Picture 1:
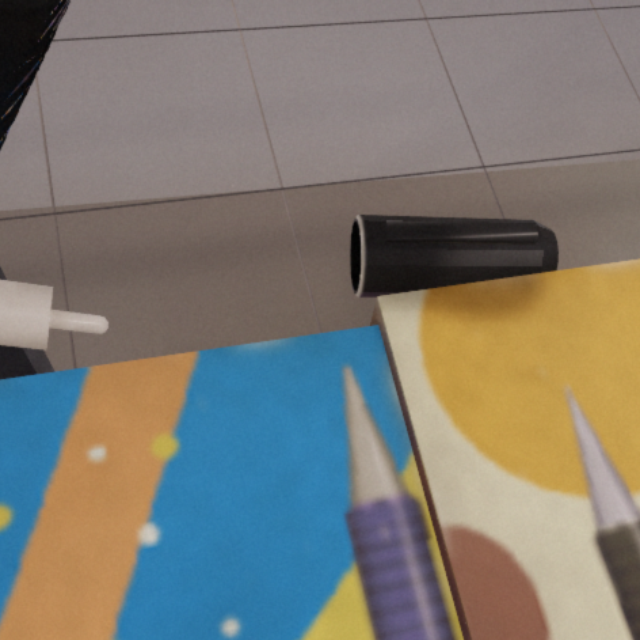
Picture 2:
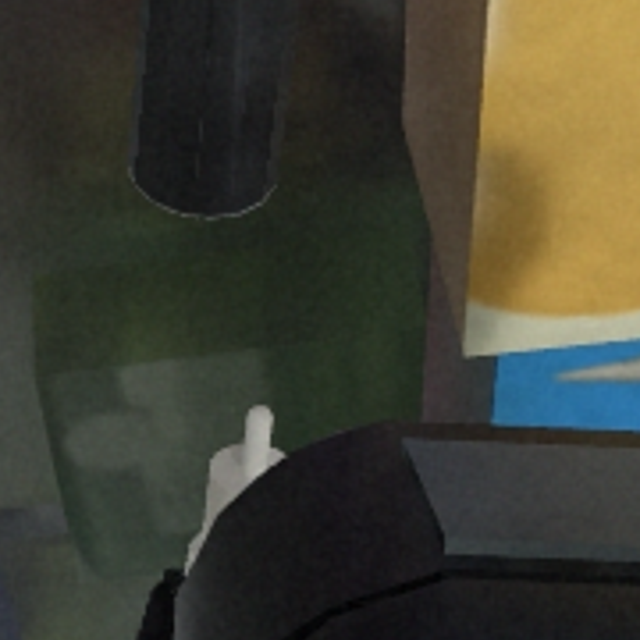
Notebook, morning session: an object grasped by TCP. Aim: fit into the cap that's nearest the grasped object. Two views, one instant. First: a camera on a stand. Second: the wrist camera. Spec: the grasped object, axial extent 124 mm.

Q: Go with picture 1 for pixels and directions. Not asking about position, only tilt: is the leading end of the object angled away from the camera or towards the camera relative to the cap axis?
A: away
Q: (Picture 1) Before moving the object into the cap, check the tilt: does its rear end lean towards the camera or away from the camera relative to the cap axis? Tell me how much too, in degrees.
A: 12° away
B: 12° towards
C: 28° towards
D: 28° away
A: B
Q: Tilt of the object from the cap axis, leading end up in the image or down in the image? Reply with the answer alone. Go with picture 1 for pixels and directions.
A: down
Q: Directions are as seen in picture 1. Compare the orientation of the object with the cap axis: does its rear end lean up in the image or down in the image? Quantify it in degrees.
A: 8° up
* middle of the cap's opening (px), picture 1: (355, 256)
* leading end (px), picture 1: (108, 325)
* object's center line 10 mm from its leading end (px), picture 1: (17, 314)
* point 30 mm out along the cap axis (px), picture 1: (107, 254)
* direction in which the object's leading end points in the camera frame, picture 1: [0.92, 0.10, 0.38]
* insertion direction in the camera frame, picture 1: [0.98, -0.02, 0.17]
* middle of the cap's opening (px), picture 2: (202, 169)
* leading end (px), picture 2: (261, 407)
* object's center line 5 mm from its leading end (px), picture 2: (255, 455)
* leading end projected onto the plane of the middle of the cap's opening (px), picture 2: (306, 133)
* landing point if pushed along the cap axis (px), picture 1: (356, 323)
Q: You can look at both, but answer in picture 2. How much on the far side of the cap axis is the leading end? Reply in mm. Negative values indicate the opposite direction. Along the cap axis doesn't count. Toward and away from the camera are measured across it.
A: 5.2
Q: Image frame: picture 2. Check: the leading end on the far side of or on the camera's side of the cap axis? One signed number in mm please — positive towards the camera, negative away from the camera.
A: -5.2
